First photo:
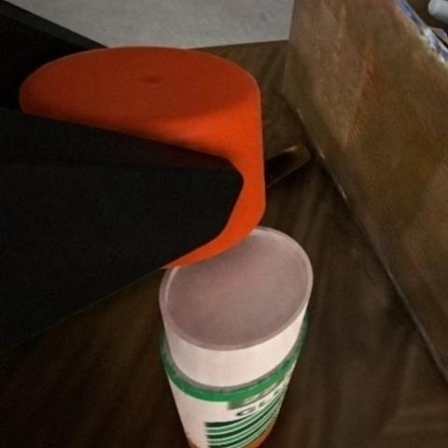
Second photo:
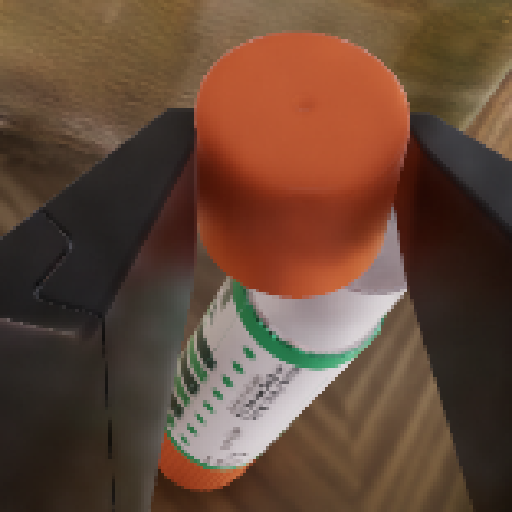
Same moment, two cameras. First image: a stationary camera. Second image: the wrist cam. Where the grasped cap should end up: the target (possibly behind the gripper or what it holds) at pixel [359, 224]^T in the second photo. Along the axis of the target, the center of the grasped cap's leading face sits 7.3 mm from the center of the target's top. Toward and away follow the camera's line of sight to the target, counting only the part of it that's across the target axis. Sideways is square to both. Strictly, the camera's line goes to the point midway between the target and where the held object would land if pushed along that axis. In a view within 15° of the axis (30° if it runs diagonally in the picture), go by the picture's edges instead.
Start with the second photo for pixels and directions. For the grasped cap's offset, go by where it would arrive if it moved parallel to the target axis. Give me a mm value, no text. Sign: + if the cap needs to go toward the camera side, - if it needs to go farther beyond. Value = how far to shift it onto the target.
-11
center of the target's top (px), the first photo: (242, 281)
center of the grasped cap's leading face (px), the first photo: (177, 209)
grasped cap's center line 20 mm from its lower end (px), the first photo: (156, 100)
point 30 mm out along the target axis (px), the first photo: (248, 174)
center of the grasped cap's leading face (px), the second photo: (291, 213)
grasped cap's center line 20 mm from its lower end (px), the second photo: (301, 120)
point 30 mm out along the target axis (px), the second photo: (451, 104)
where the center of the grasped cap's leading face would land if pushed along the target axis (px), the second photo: (274, 239)
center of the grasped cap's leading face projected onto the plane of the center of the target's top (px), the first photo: (180, 233)
